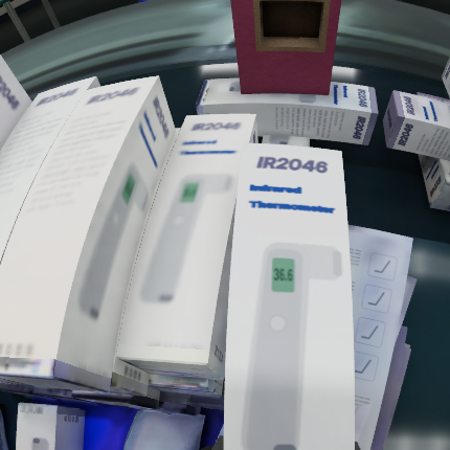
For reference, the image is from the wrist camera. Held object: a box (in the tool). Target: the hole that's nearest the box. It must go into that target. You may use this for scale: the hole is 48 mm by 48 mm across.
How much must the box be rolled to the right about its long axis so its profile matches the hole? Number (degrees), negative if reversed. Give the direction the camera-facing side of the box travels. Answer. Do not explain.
-6
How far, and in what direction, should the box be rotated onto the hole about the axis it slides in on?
6 degrees counterclockwise
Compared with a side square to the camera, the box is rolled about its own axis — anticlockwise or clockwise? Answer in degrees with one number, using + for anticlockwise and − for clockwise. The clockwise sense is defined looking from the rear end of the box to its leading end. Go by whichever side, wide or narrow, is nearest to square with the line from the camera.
-5
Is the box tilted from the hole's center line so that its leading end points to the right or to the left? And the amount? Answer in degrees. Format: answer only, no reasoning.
1° left
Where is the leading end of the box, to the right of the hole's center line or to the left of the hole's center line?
right
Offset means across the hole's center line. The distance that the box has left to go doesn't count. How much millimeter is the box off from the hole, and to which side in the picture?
2 mm to the right
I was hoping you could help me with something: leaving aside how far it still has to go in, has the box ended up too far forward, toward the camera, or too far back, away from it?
back
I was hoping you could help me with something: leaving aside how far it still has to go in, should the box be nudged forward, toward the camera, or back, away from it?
forward
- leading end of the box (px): (287, 174)
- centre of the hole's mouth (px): (291, 24)
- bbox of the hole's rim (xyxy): [259, 0, 324, 48]
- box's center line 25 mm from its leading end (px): (286, 210)
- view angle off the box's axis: 48°
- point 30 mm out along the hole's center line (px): (290, 37)
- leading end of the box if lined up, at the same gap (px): (285, 154)
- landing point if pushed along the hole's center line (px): (292, 39)
